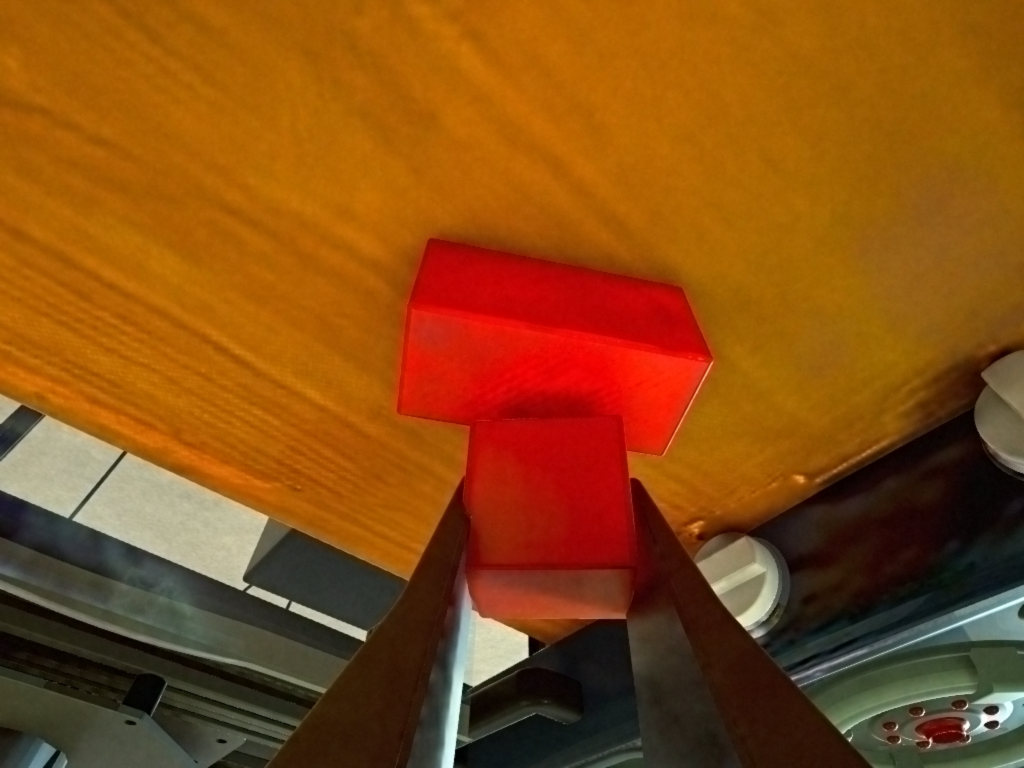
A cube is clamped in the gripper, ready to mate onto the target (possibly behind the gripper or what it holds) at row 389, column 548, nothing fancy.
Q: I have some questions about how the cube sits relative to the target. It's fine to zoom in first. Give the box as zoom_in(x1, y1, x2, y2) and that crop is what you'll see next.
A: zoom_in(290, 160, 830, 700)
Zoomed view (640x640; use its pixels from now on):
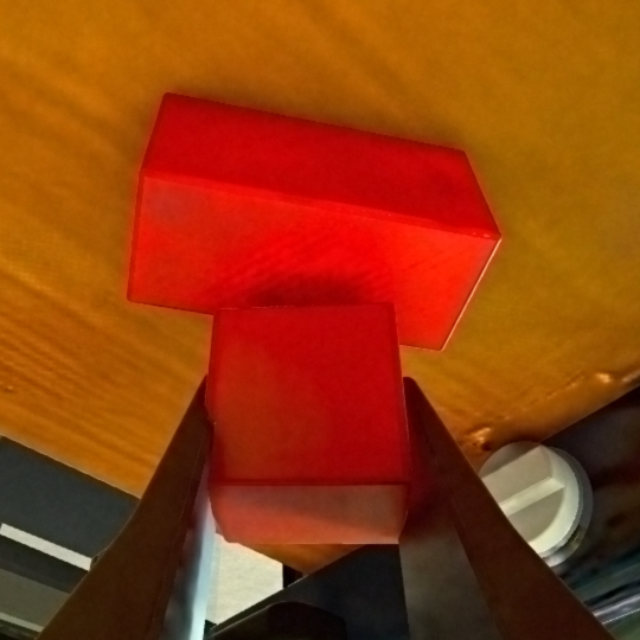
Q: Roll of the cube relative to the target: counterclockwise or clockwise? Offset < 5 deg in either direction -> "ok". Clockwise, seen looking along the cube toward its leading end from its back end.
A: Counterclockwise
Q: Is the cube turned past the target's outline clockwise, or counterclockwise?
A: counterclockwise
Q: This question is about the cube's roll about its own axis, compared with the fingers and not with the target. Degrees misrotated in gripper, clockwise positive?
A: -6°
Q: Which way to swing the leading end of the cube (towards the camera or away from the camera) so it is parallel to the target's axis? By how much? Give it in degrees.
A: 14 deg away
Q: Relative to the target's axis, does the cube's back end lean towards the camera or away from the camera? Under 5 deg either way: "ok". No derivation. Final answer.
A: Away
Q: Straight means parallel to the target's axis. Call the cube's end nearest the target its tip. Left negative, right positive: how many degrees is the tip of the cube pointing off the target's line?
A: 2°
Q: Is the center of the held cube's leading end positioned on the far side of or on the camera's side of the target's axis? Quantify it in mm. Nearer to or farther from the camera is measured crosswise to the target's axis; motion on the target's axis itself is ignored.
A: 13.0 mm to the far side
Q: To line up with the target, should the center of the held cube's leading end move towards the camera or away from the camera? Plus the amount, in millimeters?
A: 13.0 mm towards
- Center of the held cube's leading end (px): (307, 349)
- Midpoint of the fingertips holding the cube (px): (300, 384)
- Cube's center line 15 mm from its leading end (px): (308, 428)
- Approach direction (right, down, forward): [0.02, -0.63, 0.78]
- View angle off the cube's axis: 60 deg
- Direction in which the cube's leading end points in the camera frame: [0.03, -0.79, 0.61]
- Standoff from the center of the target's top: 6.0 mm
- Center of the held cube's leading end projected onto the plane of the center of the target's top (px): (306, 326)
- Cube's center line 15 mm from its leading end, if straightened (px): (310, 416)
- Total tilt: 14 deg
